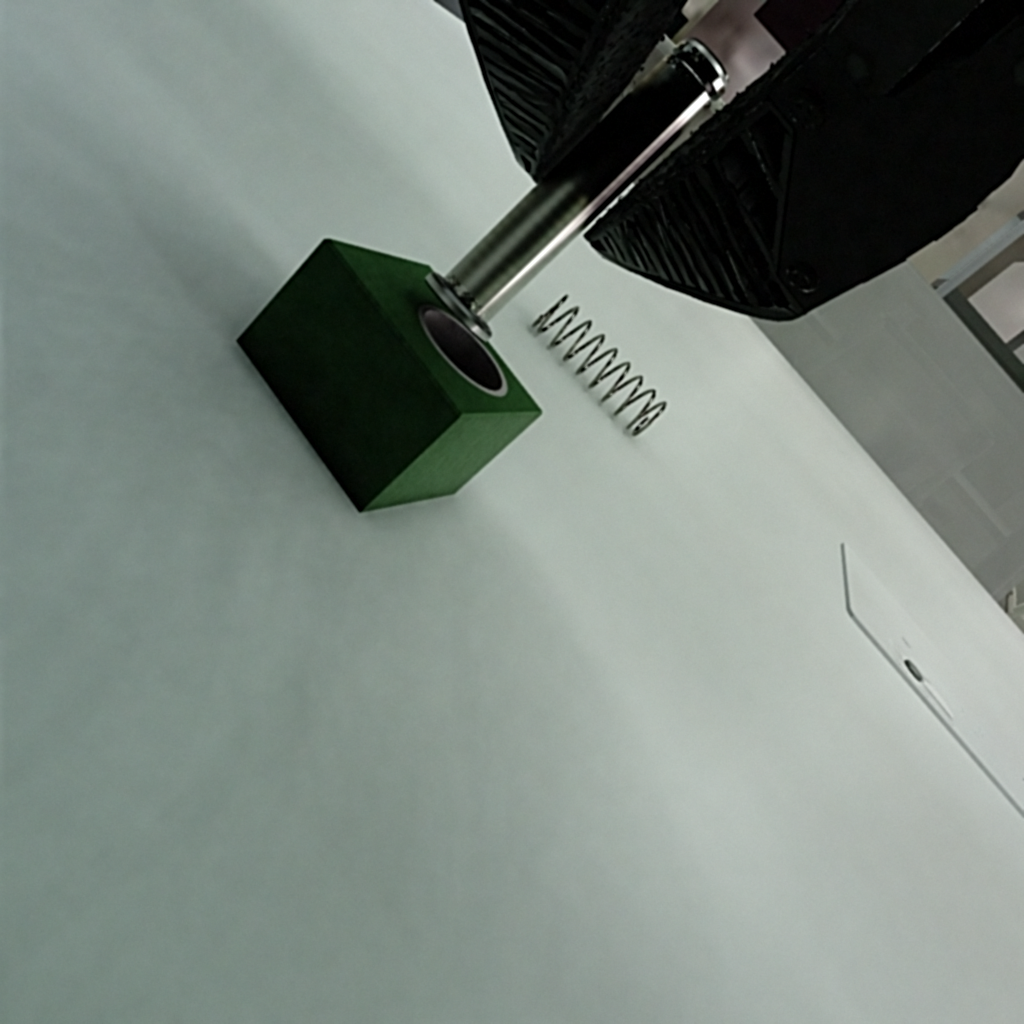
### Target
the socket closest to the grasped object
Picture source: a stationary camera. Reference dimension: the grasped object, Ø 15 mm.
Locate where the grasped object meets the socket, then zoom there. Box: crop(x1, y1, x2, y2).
crop(310, 0, 800, 490)
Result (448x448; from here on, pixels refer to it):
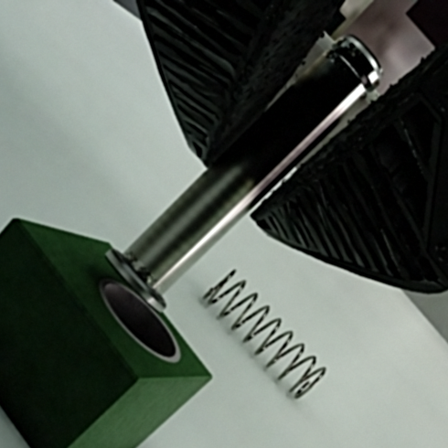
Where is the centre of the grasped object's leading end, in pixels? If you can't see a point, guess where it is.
[132, 284]
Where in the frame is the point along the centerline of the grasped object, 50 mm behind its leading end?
[332, 87]
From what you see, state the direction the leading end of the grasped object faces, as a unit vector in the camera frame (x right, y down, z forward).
[-0.73, 0.66, 0.18]
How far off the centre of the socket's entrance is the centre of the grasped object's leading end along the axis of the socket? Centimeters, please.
0.35 cm
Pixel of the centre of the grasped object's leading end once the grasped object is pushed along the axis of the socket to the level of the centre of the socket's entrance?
[119, 297]
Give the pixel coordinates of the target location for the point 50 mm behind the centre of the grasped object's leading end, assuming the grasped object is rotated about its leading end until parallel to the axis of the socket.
[334, 77]
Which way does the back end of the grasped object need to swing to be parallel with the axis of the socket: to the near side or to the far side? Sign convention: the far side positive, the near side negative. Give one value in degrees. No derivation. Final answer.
-12.2
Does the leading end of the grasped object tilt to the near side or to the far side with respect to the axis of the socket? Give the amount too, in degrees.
near side, 12.2°
